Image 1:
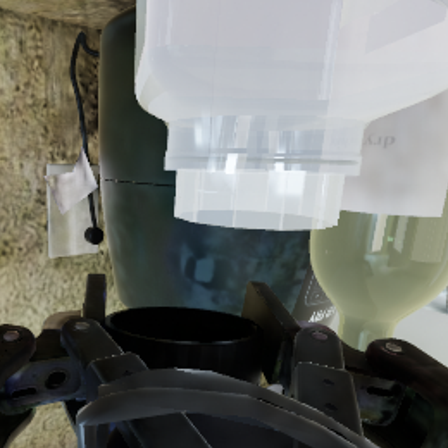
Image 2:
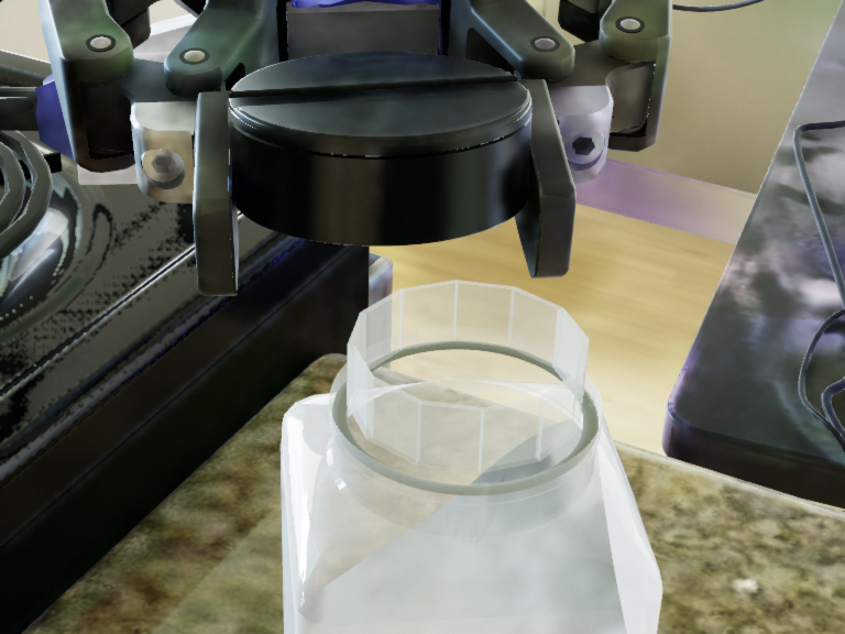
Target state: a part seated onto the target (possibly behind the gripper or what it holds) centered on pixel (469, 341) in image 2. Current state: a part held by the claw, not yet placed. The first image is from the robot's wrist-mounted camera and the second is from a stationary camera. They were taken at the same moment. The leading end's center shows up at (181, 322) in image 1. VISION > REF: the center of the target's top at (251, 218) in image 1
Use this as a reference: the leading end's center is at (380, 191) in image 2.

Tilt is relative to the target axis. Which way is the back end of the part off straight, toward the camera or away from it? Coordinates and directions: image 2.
Away from the camera, by 7°.
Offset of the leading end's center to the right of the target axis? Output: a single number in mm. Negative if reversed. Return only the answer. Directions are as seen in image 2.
-18
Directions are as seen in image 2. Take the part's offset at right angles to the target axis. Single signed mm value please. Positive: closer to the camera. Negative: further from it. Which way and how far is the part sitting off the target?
8
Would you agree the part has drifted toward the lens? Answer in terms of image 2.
Yes
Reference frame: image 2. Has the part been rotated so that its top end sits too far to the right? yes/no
no
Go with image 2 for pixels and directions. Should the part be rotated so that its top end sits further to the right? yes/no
yes
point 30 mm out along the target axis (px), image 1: (242, 307)
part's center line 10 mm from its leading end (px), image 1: (180, 349)
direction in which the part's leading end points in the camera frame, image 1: [0.03, -0.99, -0.13]
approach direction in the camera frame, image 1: [0.02, -0.97, -0.26]
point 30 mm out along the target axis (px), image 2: (476, 210)
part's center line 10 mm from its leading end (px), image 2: (380, 140)
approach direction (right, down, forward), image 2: [-0.03, 0.85, 0.53]
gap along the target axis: 38 mm
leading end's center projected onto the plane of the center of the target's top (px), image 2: (377, 360)
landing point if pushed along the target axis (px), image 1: (188, 214)
